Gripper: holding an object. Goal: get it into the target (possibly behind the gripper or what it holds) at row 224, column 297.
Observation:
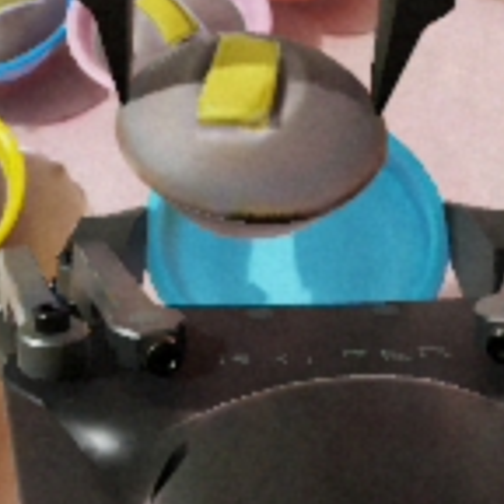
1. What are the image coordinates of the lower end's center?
(248, 178)

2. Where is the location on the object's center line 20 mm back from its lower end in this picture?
(253, 115)

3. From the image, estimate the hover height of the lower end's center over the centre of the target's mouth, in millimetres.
9.3

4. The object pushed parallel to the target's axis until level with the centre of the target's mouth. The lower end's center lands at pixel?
(249, 198)

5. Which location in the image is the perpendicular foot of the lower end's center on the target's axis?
(299, 204)

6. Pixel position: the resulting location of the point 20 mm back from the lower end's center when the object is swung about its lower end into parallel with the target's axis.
(248, 130)

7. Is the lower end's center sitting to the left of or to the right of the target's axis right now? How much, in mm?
12.2 mm left

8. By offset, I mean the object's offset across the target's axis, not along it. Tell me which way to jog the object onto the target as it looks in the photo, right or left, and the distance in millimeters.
Right, 12.2 millimeters

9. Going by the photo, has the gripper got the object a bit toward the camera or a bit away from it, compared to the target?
A bit away from the camera, 7.0 mm.

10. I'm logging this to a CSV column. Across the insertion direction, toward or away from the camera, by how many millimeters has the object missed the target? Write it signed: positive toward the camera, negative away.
-7.0

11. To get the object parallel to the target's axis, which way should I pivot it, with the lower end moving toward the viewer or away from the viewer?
Away

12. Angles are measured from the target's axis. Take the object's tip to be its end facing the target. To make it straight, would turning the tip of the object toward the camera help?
No

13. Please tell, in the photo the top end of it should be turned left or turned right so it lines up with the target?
left

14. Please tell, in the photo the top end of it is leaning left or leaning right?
right
